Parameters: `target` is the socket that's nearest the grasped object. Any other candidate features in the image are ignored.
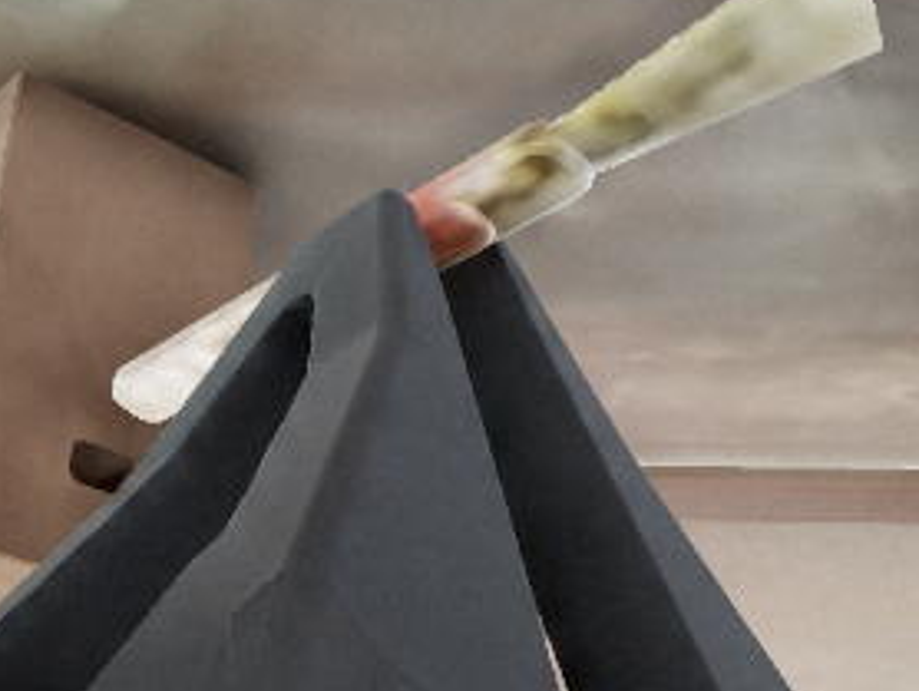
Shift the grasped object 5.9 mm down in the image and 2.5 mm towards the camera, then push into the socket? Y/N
No. Roll the grasped object 17 deg counterclockwise, as seen from its rear end. Then make that move, and guide it straight in.
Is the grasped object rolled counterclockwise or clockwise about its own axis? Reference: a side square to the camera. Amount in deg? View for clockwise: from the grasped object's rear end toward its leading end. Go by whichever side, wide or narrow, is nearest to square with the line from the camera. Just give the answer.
Counterclockwise, 31 deg
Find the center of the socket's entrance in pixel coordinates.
(103, 469)
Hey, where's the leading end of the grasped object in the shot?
(130, 400)
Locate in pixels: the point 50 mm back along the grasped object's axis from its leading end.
(391, 251)
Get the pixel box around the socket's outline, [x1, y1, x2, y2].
[69, 440, 135, 498]
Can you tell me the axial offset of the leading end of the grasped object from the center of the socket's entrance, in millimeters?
8.1 mm
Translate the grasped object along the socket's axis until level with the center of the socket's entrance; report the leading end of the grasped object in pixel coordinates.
(95, 420)
